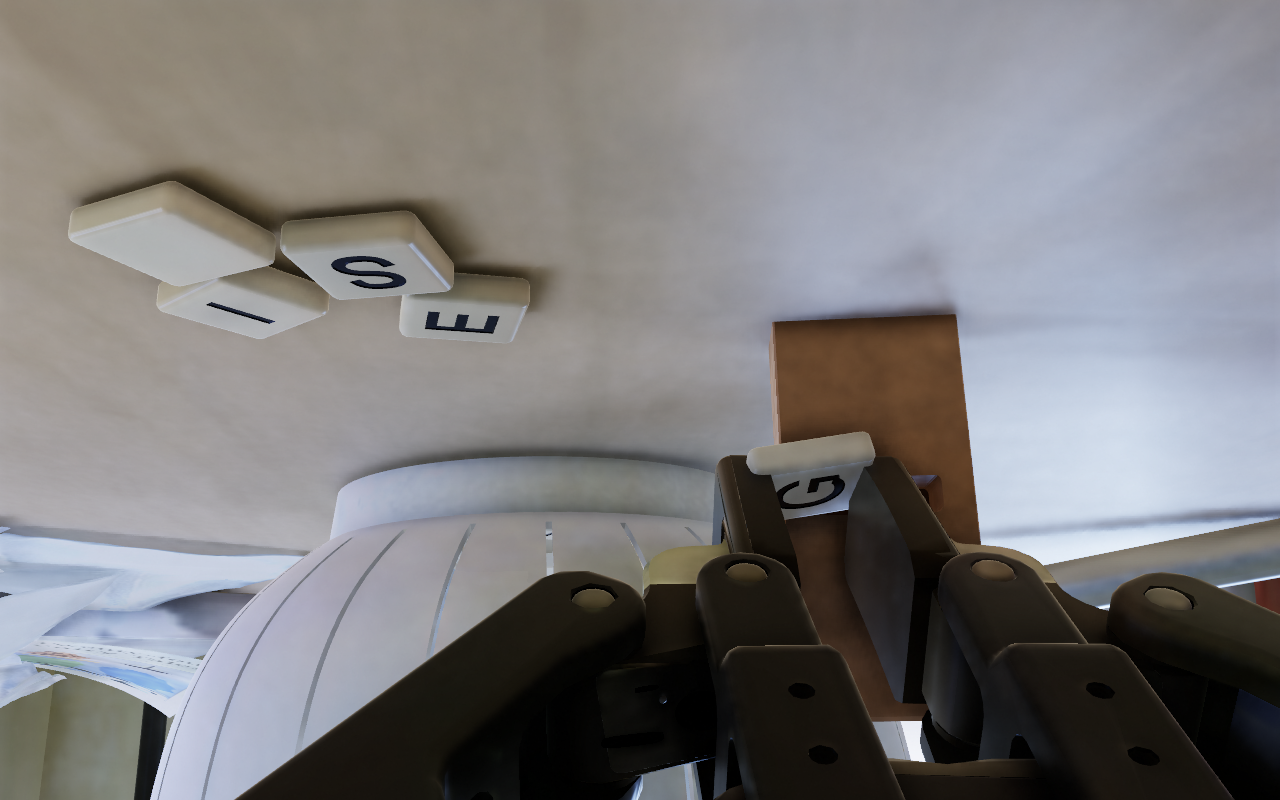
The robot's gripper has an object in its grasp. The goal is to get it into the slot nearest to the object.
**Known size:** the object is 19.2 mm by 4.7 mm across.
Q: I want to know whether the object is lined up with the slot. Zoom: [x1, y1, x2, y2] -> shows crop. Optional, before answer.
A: [600, 270, 1060, 730]
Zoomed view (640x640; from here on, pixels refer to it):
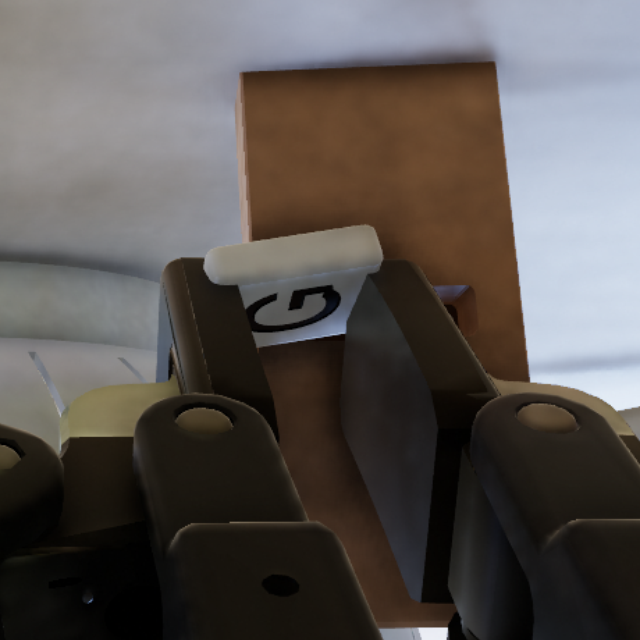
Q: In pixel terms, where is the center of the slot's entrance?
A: (389, 313)
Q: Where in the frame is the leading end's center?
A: (275, 329)
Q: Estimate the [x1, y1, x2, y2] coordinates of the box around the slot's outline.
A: [301, 284, 479, 341]
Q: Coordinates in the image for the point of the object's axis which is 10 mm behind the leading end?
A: (285, 290)
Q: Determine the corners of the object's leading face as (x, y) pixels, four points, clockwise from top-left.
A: (192, 323), (348, 299), (359, 334), (201, 359)
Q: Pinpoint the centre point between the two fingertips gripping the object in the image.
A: (281, 338)
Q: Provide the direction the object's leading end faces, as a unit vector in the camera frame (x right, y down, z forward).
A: [0.01, 0.52, 0.85]
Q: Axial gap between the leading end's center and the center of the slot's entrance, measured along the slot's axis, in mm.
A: Hard to tell when looking along the axis: probably 0 to 8 mm. A look from the side would settle it.
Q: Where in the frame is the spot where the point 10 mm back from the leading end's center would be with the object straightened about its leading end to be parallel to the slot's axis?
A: (282, 312)
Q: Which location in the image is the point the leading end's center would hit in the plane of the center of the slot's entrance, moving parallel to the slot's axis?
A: (273, 333)
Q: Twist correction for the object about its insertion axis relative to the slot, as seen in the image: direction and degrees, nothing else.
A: clockwise 9°
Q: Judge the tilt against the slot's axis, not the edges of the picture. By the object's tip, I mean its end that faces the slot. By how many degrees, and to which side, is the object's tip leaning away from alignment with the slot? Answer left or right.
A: 3 degrees, left
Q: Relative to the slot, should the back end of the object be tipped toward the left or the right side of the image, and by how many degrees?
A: Toward the left side, 3 degrees
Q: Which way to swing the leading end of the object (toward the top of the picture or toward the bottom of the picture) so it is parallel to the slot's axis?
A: up
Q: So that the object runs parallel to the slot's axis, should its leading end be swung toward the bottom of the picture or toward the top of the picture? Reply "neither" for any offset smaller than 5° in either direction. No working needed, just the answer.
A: up
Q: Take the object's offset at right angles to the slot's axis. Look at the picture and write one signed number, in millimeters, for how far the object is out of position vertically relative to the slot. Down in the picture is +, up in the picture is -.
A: +2.3 mm
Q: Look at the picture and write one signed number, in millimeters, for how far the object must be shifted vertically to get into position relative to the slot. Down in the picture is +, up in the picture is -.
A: -2.3 mm
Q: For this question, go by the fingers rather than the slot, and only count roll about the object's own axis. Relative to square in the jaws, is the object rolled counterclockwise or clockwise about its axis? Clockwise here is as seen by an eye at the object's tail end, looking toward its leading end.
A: counterclockwise
